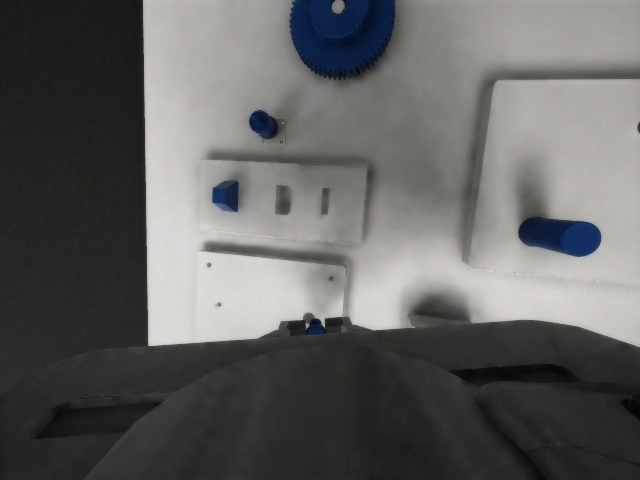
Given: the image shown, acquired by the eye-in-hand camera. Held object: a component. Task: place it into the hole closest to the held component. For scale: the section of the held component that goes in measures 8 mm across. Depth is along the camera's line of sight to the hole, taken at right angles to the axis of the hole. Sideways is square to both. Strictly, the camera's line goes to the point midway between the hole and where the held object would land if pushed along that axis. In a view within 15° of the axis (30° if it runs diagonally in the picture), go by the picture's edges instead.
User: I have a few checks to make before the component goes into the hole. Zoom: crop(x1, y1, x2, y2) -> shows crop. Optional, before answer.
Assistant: crop(270, 280, 370, 380)
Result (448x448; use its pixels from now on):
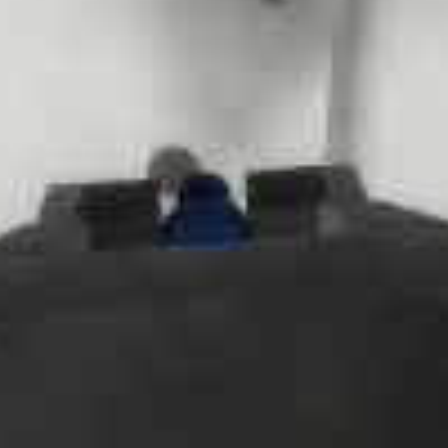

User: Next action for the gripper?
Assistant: Tilt the component's rear end 7.3 degrees left and 12.4 degrees to the far side, pivoting on its leading end. Shift the component 5.9 mm left and 3.2 mm to the far side. Then slide it straight in.

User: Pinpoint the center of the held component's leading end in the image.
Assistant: (204, 197)

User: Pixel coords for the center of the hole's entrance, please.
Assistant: (173, 171)

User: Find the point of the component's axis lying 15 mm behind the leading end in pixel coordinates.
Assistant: (205, 229)

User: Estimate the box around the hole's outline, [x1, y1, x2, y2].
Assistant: [147, 146, 198, 196]

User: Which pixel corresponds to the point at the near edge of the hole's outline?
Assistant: (184, 149)

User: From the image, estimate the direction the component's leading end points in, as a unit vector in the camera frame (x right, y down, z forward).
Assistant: [-0.03, 0.01, 1.00]

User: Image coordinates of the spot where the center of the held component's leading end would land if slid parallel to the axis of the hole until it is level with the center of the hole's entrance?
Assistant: (215, 173)
